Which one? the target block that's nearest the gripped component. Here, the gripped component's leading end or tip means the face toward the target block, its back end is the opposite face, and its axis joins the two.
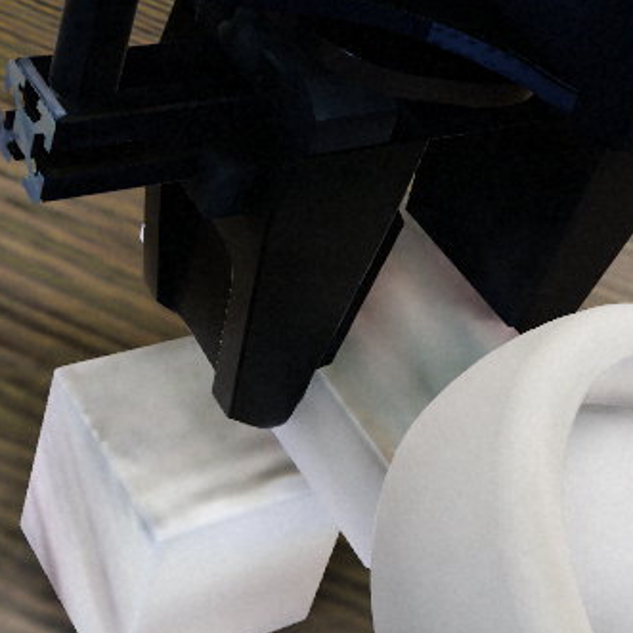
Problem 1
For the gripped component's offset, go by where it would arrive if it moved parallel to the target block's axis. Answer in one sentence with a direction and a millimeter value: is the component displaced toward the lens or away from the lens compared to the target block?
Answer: It is displaced 15.2 mm away from the lens.

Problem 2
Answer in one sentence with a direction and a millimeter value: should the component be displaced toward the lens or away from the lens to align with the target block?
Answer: It should be displaced 15.2 mm toward the lens.

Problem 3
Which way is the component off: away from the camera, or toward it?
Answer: away

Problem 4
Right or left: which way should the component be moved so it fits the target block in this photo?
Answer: left
